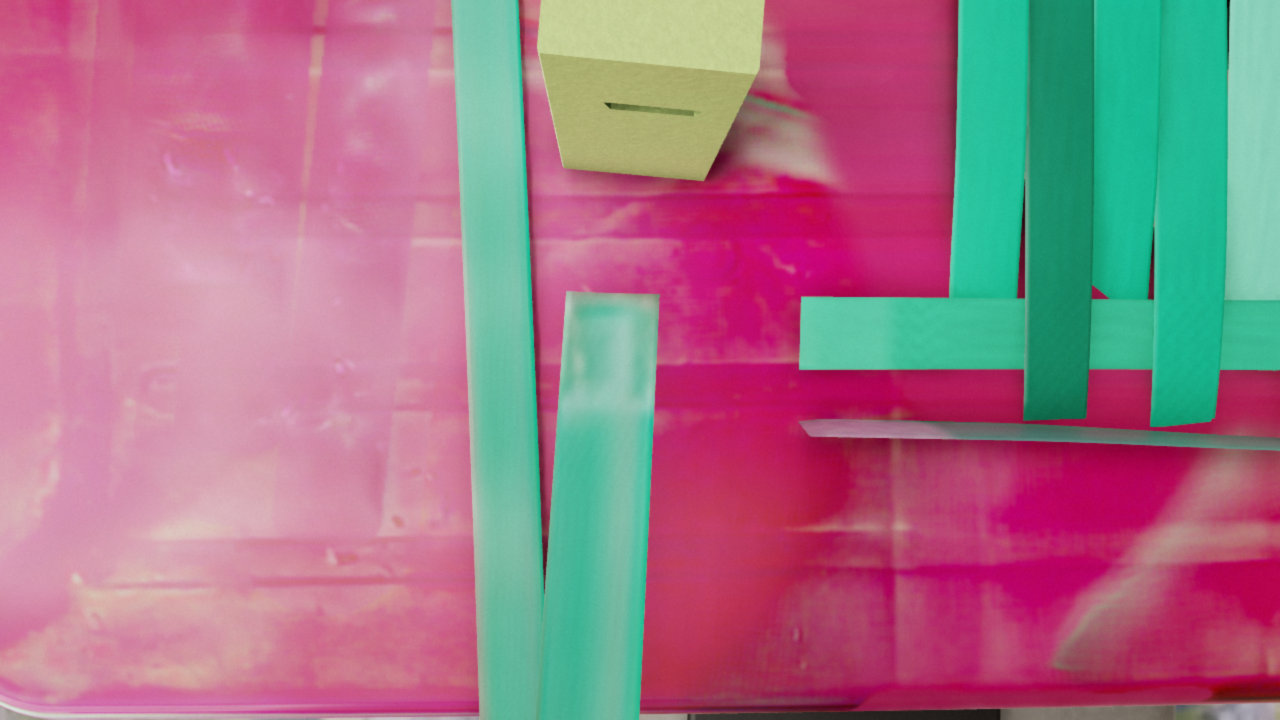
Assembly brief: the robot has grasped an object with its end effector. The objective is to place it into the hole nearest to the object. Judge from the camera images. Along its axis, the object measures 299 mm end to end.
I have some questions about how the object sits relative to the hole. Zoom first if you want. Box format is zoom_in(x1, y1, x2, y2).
zoom_in(350, 0, 980, 630)
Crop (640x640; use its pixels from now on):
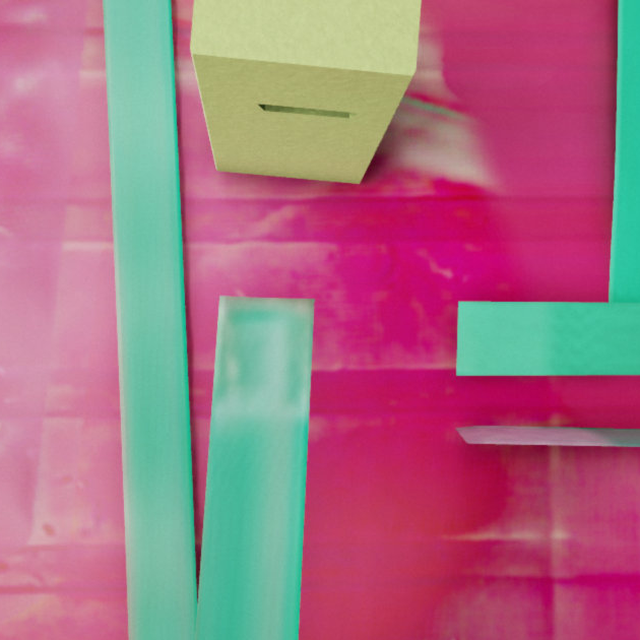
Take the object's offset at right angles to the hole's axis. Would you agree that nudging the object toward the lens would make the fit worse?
Yes
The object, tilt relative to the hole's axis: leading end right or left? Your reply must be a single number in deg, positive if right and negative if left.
-1
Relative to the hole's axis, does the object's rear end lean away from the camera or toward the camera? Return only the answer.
toward
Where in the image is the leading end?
(267, 295)
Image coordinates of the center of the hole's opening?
(307, 111)
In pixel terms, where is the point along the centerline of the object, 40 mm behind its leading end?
(250, 546)
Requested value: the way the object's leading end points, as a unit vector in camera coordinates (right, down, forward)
[0.06, -0.98, 0.18]
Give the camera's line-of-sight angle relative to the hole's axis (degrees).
69°
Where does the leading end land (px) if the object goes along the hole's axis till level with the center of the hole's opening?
(283, 95)
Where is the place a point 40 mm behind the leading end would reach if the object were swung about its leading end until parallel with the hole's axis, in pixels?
(247, 540)
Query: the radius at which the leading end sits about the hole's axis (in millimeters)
7.5 mm
